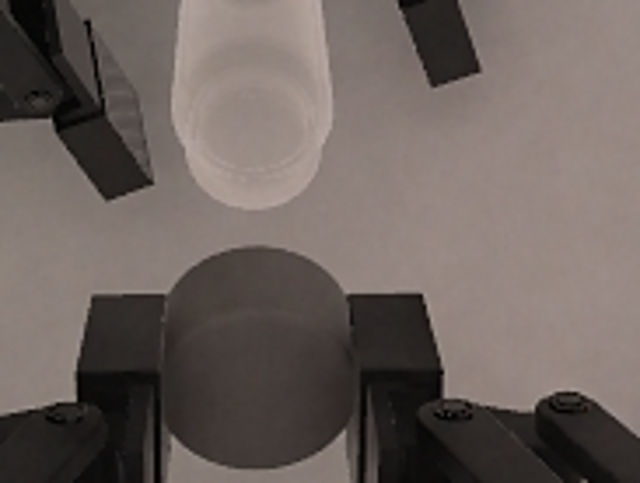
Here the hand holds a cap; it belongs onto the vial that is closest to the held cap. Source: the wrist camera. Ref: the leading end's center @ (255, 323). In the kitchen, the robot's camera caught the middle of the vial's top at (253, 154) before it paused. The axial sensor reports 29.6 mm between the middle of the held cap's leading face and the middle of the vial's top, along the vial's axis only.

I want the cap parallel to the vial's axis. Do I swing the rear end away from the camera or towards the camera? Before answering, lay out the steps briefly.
Leading end at (255, 323)
10 mm back along its center line: (256, 381)
If it were straight, that would be at (257, 374)
The difference has a component of 7.1 px away from the camera
At about 8.45 px/mm, that's 7.1 / 8.45 = 0.8 mm
Its rear end leans asin(0.8 / 10) = 5° that way, so its leading end points towards the camera
Final answer: Towards

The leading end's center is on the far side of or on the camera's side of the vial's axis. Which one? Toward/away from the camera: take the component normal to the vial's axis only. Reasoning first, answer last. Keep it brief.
Leading end at (255, 323), vial at (253, 154)
Gap along the axis ≈ 29.6 mm
Pushed straight on, it lands at (252, 197)
Its miss has a component of 42.9 px away from the camera
Scale that way ≈ 7.5 px/mm
Offset = 42.9 / 7.5 = 5.7 mm
Final answer: Far side

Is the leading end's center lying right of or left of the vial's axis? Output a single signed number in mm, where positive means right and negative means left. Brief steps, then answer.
Leading end at (255, 323), vial at (253, 154)
Gap along the axis ≈ 29.6 mm
Pushed straight on, it lands at (252, 197)
Its miss has a component of 2.3 px left
Scale that way ≈ 8.34 px/mm
Offset = 2.3 / 8.34 = 0.3 mm
Final answer: -0.3
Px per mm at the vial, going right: 8.4
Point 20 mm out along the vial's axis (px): (256, 233)
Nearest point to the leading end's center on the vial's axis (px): (257, 276)
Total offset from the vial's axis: 5.7 mm
